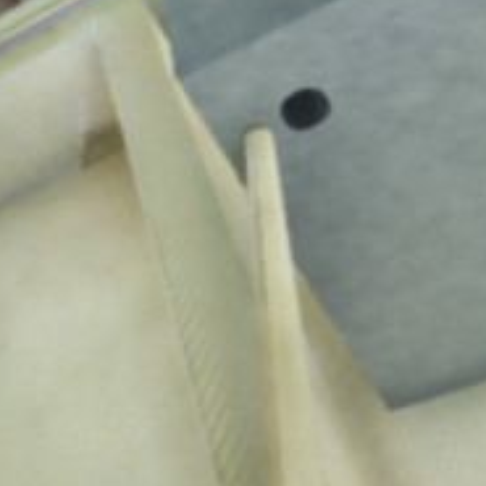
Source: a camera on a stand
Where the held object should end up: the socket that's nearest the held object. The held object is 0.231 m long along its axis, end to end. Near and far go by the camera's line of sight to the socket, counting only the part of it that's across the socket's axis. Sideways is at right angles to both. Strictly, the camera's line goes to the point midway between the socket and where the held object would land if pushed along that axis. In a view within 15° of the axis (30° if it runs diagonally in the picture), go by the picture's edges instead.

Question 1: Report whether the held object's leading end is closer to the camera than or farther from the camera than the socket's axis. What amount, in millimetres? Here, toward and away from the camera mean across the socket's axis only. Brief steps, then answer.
Leading end at [259, 137], socket at [305, 109]
Gap along the axis ≈ 1.5 mm
Pushed straight in, it lands at [257, 129]
Its miss has a component of 5.4 px farther from the camera
Scale that way ≈ 7.42 px/mm
Offset = 5.4 / 7.42 = 0.7 mm
Answer: farther, 0.7 mm
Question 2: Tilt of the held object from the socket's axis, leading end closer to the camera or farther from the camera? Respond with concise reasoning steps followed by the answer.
If it were straight, the held object would be seen about 37° from end-on
It's seen about 49° from end-on
Its rear end leans 49 - 37 = 12° farther from the camera, so its leading end points closer to the camera
Answer: closer
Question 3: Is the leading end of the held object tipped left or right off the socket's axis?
right
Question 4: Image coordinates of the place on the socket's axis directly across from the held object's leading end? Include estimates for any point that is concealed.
[307, 117]
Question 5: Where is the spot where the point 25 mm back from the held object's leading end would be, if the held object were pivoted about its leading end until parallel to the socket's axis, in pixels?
[301, 306]
